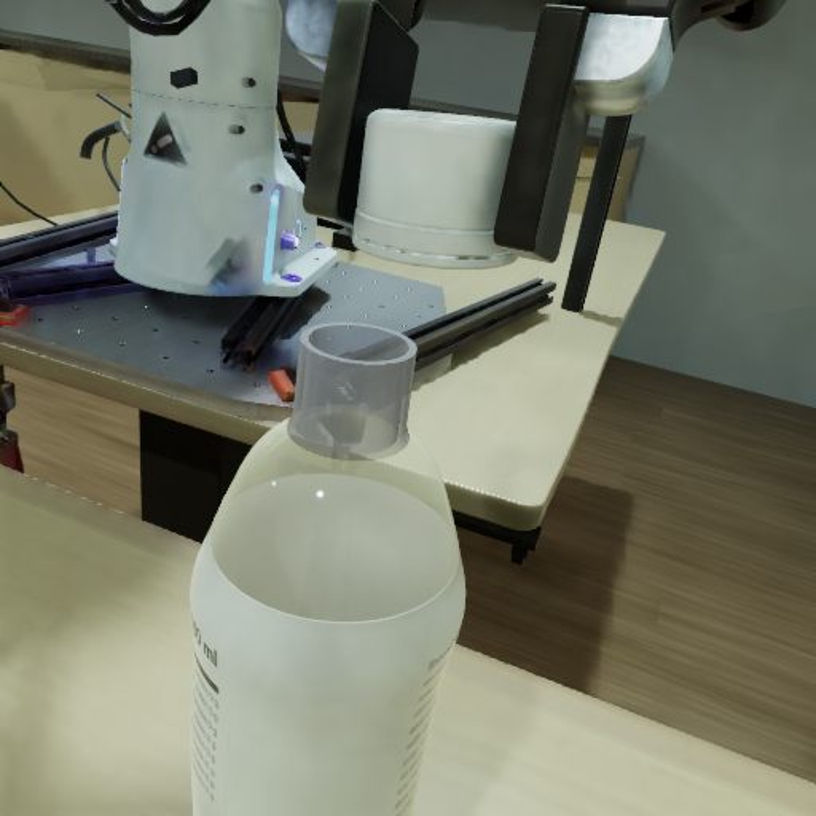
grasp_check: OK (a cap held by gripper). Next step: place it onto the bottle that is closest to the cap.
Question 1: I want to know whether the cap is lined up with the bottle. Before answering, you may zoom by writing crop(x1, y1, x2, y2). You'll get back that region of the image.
crop(160, 0, 580, 420)
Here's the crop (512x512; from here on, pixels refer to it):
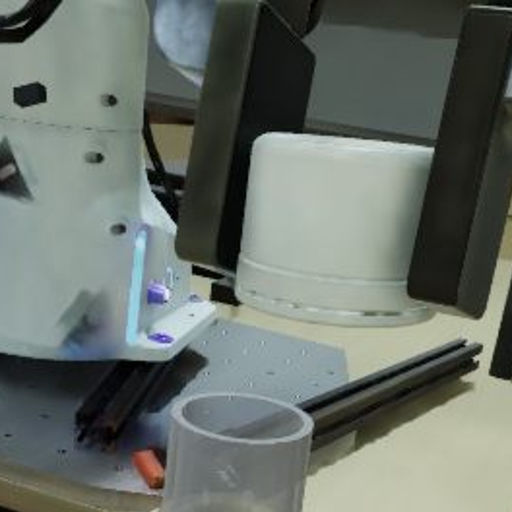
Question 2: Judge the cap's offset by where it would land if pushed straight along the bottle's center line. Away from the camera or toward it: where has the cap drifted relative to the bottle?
Toward it
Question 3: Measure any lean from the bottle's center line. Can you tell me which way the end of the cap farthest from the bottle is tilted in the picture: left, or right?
Left
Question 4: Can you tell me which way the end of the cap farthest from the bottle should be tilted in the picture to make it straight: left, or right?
Right
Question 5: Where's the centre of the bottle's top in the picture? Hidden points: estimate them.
(243, 415)
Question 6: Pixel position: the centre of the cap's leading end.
(335, 304)
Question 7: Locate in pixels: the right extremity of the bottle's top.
(315, 425)
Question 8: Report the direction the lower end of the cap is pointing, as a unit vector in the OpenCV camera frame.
[-0.09, 0.90, 0.42]
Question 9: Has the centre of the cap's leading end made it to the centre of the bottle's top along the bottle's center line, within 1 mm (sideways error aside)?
No
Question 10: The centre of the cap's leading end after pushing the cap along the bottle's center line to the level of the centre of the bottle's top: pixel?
(314, 438)
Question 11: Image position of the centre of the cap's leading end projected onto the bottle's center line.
(258, 284)
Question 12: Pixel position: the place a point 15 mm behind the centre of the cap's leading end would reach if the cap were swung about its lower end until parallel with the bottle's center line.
(350, 205)
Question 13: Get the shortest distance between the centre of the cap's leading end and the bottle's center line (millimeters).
14
